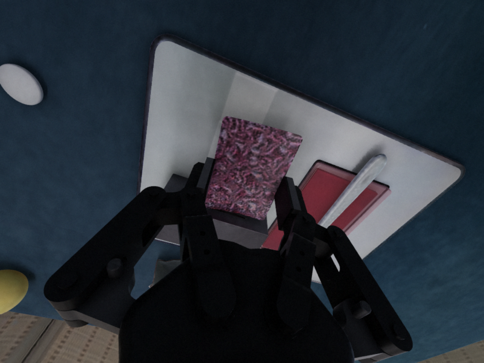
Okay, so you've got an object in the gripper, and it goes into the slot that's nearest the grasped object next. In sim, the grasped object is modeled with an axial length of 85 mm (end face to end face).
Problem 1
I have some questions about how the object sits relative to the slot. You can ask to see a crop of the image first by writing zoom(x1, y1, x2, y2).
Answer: zoom(150, 100, 340, 290)
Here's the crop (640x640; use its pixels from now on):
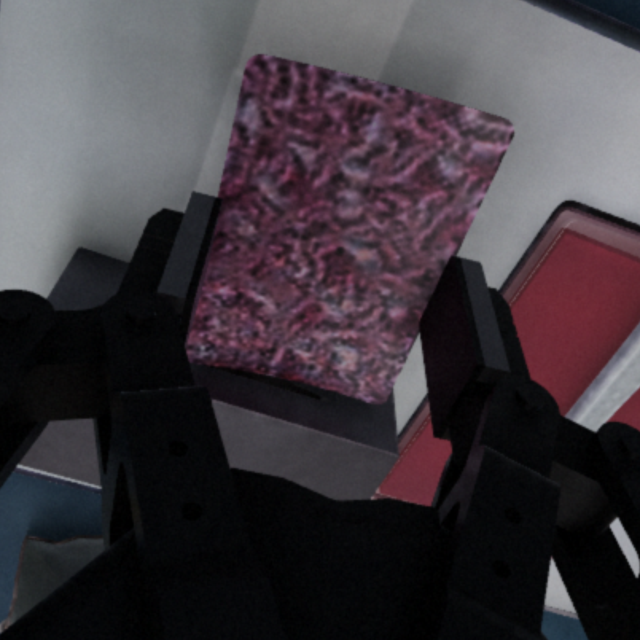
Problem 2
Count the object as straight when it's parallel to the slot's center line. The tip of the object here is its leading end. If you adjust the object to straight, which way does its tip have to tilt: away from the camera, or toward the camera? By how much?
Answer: Toward the camera, 3 degrees
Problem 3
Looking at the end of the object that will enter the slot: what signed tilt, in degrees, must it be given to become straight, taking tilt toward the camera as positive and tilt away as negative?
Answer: 3°
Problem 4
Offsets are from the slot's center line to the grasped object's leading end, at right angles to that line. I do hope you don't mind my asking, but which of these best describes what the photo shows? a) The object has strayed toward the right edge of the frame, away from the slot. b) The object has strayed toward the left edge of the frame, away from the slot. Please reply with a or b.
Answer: a
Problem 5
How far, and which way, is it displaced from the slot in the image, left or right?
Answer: 17.3 mm right
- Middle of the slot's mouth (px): (222, 364)
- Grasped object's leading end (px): (285, 381)
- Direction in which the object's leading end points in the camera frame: [-0.26, 0.77, 0.58]
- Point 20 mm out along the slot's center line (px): (244, 309)
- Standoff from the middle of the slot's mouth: 3.3 mm
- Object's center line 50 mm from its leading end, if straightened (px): (359, 232)
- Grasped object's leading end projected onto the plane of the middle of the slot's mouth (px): (281, 390)
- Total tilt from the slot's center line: 6°
